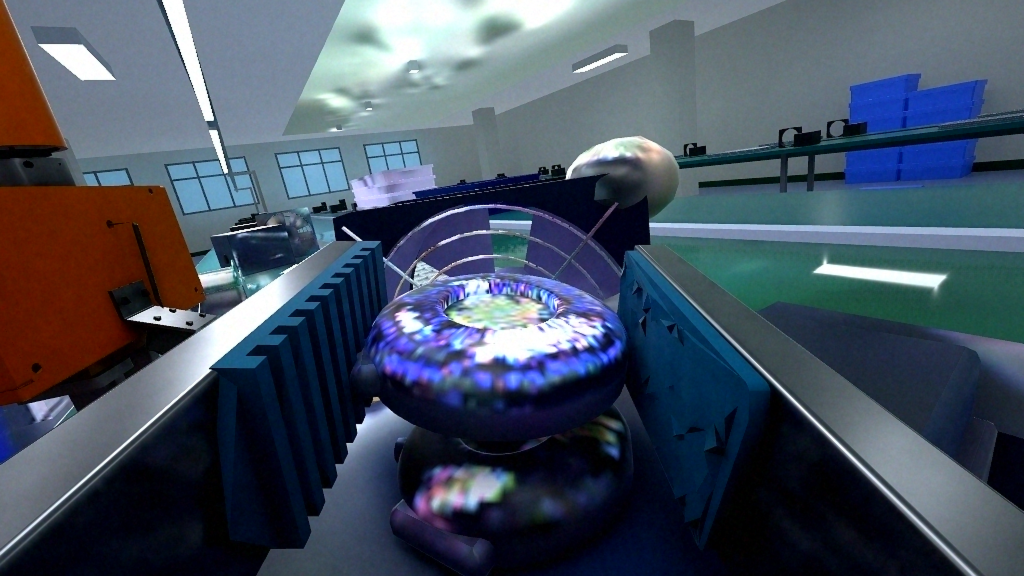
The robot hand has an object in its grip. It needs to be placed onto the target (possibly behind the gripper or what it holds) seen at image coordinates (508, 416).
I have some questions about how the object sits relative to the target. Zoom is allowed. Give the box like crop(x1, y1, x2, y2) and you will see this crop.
crop(260, 206, 630, 576)
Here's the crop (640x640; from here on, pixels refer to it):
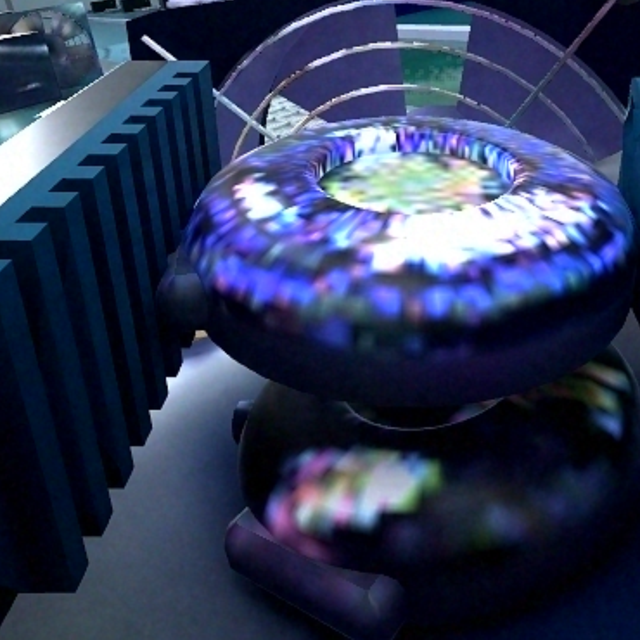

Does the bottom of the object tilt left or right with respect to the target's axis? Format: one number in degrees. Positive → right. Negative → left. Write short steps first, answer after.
Bottom at (413, 269)
10 mm back along its center line: (415, 184)
If it were straight, that would be at (397, 182)
The difference has a component of 16.4 px right
At about 9.8 px/mm, that's 16.4 / 9.8 = 1.7 mm
Its rear end leans asin(1.7 / 10) = 10° that way, so its bottom points left
Answer: -10

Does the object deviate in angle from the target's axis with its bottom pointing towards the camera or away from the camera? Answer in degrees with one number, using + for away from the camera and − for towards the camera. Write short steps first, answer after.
If it were straight, the object would be seen about 64° from end-on
It's seen about 59° from end-on
Its rear end leans 64 - 59 = 5° towards the camera, so its bottom points away from the camera
Answer: +5
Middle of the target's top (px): (430, 363)
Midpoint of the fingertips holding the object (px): (415, 168)
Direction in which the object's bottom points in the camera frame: [-0.03, 0.94, 0.35]
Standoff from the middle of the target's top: 11.8 mm
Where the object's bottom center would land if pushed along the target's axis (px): (430, 365)
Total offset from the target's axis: 0.4 mm
